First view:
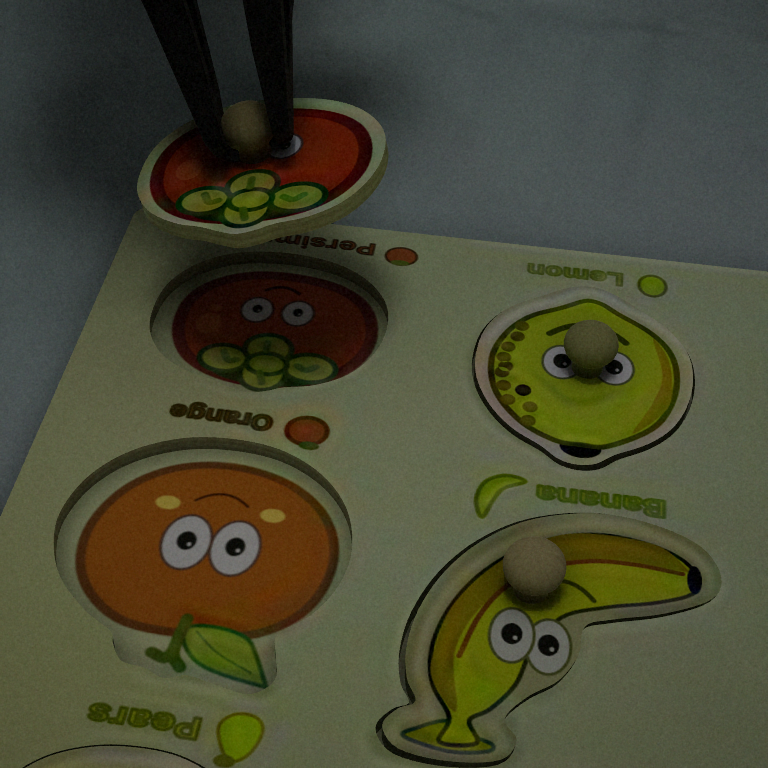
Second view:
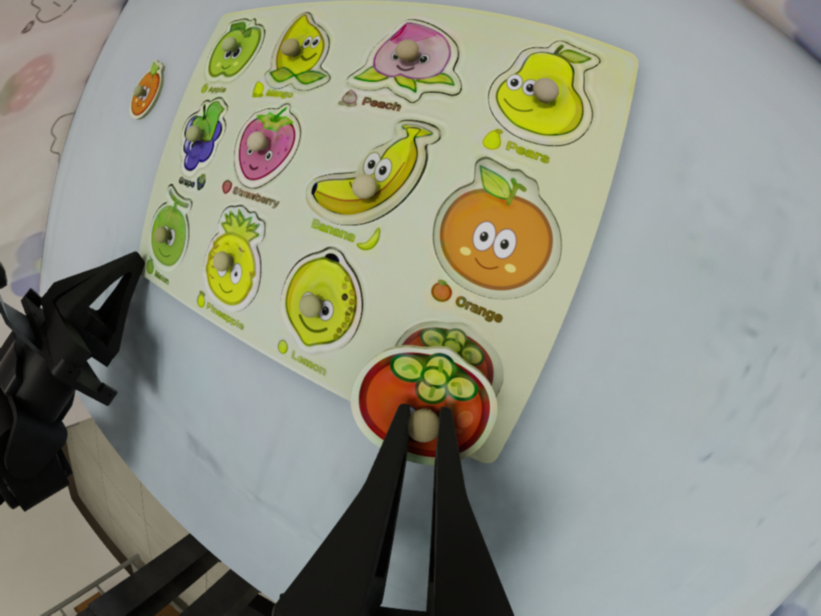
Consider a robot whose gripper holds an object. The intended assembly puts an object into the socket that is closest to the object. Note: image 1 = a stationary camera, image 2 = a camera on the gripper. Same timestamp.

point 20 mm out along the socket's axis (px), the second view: (436,385)
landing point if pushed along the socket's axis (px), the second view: (443,376)
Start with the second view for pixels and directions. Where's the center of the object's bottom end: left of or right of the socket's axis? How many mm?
1 mm left
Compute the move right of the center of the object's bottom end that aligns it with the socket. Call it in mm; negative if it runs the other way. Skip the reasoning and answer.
1
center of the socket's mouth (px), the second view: (445,372)
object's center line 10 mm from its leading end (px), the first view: (254,137)
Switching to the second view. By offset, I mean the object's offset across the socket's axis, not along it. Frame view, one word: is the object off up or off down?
down
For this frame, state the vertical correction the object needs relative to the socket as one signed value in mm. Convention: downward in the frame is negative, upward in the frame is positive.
+2 mm
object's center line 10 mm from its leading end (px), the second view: (421,416)
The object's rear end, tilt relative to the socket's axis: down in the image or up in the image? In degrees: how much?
2° down
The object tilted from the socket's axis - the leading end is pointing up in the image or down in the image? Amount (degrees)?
2° up
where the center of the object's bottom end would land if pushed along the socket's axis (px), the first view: (270,310)
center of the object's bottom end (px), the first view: (264,175)
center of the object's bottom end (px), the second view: (423,405)
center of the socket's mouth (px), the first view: (269,316)
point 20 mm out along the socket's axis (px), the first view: (266,249)
